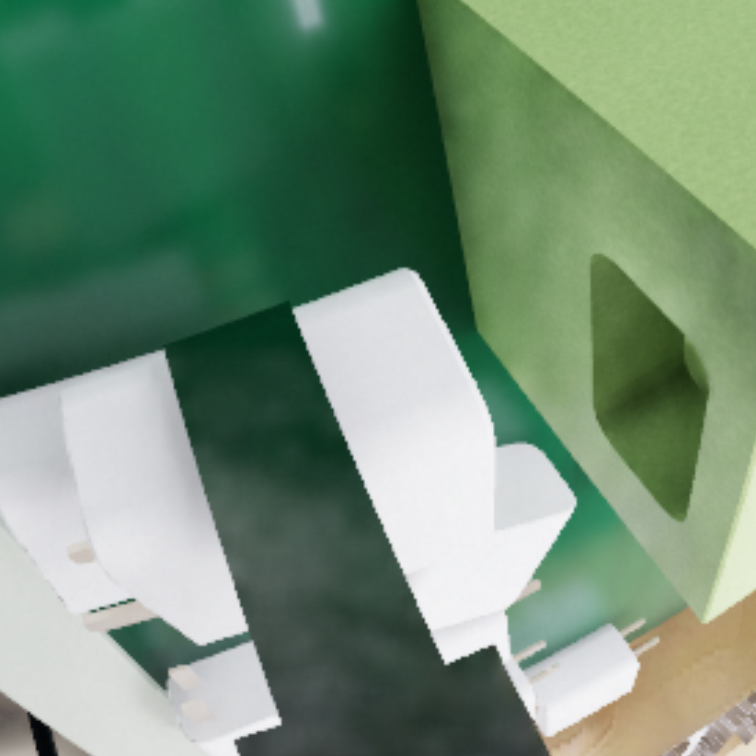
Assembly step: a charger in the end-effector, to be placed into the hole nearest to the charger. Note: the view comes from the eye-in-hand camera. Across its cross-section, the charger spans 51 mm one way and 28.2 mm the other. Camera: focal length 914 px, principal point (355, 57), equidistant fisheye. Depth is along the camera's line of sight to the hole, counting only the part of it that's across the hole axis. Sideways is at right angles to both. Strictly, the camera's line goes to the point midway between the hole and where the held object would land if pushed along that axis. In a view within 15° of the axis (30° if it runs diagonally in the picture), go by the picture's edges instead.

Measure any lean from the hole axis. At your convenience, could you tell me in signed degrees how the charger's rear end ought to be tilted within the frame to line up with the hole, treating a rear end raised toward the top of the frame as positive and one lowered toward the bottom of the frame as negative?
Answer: -5°

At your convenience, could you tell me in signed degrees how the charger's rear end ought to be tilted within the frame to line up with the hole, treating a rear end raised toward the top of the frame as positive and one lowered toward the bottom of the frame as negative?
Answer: -5°

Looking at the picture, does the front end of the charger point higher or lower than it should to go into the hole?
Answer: lower

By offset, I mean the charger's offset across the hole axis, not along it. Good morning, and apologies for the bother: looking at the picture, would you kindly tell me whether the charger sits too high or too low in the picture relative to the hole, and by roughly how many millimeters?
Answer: Too high, by 12 mm

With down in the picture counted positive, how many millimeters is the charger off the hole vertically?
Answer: -12 mm

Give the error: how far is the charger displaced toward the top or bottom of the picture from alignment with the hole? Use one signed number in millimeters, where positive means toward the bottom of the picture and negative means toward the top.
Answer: -12 mm
